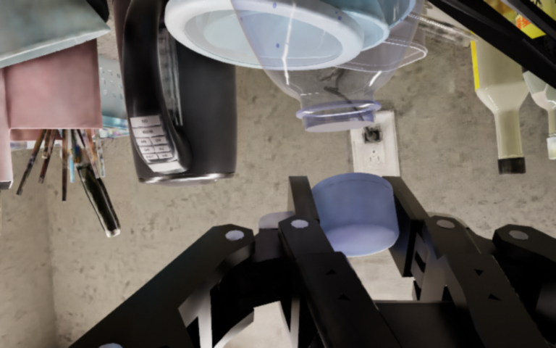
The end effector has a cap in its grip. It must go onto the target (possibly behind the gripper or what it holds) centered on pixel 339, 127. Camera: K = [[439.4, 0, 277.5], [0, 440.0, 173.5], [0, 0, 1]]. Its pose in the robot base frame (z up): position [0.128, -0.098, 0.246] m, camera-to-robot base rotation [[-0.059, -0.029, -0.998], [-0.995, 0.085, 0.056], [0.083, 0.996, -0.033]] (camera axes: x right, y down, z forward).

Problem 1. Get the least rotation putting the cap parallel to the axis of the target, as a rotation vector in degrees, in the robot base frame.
[1, -30, 0]

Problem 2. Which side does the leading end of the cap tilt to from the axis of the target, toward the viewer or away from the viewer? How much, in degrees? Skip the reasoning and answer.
30 degrees away

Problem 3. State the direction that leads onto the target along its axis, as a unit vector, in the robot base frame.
[0.00, 0.00, -1.00]

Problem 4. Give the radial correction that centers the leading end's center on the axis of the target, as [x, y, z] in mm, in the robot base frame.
[0.5, 1.8, 0.0]

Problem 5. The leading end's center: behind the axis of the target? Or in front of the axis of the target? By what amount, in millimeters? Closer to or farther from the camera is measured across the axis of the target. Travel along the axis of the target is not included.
Hard to tell from this view: probably between 2.0 mm in front and 10.0 mm behind. A closer look or another angle would help.

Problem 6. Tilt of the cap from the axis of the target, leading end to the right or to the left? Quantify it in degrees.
2 degrees left

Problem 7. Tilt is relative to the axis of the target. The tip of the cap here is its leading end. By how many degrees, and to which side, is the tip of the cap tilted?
2° to the left

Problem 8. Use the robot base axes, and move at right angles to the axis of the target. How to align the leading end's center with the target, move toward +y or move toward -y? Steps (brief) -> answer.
Move to the right ≈ -1.7 mm, along [0.10, -1.00, 0.00]
Move away from the viewer ≈ -0.7 mm, along [-1.00, -0.10, 0.00]
y: -1.7 × -1.0 + -0.7 × -0.1 = 1.8 mm
=> +y
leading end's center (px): (349, 194)
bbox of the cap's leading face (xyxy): [308, 171, 392, 213]
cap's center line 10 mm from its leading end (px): (352, 219)
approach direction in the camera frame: [-0.08, -1.00, 0.03]
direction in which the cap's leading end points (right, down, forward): [-0.02, -0.85, 0.53]
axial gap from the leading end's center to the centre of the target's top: 24.7 mm
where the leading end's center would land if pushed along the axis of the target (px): (343, 126)
